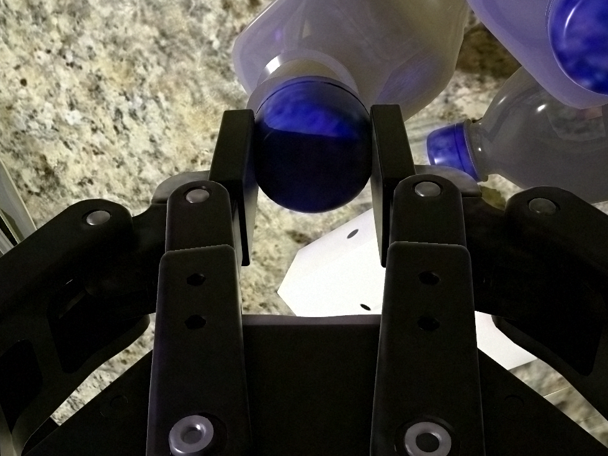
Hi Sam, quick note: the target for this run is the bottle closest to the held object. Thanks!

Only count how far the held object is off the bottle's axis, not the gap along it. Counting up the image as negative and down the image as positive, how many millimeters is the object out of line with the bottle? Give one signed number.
-1.8 mm
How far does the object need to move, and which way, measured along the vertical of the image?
1.8 mm toward the bottom
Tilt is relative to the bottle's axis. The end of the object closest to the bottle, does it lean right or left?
It leans left.
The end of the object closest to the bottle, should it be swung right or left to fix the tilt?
It should be swung right.
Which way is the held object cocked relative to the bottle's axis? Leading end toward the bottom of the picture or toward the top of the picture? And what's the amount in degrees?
Up, 5°
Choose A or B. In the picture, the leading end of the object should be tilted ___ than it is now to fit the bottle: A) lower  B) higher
A
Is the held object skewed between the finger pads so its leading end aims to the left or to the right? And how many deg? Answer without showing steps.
Right, 1°
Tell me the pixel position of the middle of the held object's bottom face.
(311, 129)
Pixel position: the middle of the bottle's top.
(289, 120)
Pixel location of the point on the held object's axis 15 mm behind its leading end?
(311, 158)
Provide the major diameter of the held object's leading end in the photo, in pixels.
118 px
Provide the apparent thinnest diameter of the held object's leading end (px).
103 px
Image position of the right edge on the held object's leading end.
(371, 130)
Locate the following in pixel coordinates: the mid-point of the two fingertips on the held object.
(311, 141)
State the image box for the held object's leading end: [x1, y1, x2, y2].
[253, 75, 371, 178]
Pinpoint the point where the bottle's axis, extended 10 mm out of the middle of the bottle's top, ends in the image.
(279, 134)
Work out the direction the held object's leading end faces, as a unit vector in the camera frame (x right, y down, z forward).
[0.09, -0.51, 0.86]
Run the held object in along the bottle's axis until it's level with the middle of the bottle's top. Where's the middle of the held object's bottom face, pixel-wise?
(319, 118)
